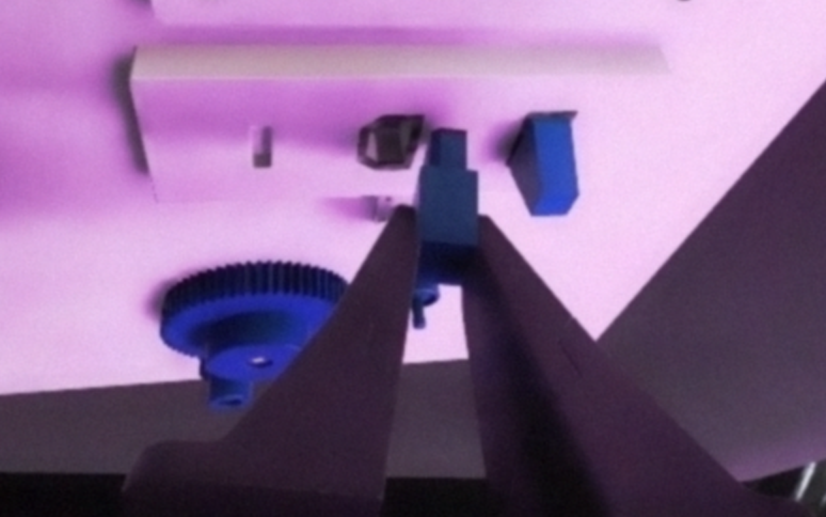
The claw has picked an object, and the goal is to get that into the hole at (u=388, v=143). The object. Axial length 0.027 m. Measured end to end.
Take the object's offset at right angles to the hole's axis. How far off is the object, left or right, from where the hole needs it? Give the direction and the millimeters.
12.5 mm right
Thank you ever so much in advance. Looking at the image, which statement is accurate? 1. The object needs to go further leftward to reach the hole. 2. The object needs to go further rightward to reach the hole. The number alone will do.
1
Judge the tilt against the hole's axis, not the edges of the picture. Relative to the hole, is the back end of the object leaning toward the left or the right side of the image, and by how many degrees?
Toward the left side, 10 degrees
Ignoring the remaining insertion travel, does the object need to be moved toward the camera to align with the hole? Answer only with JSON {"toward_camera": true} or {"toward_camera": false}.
{"toward_camera": false}
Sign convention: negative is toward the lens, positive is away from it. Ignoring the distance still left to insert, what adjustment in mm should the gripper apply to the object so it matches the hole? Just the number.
4.1
